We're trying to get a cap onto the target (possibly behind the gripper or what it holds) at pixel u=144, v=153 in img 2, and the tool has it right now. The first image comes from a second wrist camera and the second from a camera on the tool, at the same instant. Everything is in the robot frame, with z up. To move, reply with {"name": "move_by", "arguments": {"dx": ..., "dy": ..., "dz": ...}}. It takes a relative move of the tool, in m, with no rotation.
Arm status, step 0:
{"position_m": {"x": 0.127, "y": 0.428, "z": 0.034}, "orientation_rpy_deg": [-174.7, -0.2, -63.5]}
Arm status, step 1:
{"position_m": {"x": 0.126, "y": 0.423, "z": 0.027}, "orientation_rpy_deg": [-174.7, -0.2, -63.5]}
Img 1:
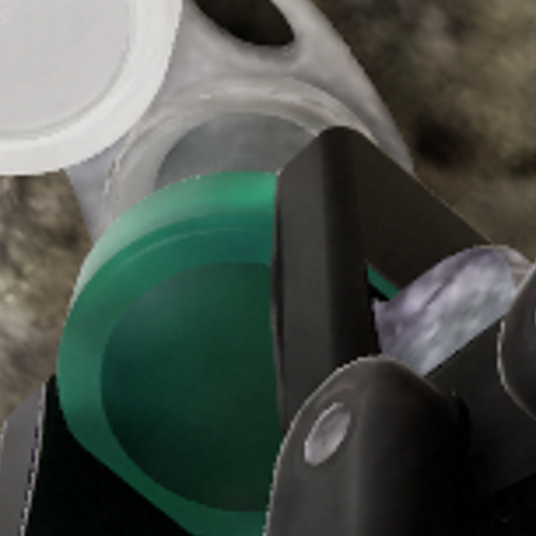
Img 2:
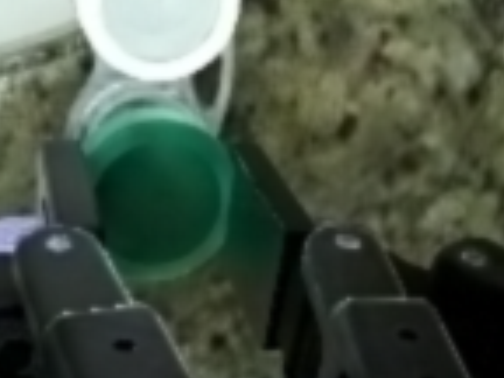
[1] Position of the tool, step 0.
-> {"x": 0.127, "y": 0.428, "z": 0.034}

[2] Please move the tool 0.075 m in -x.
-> {"name": "move_by", "arguments": {"dx": -0.075, "dy": 0.000, "dz": 0.000}}
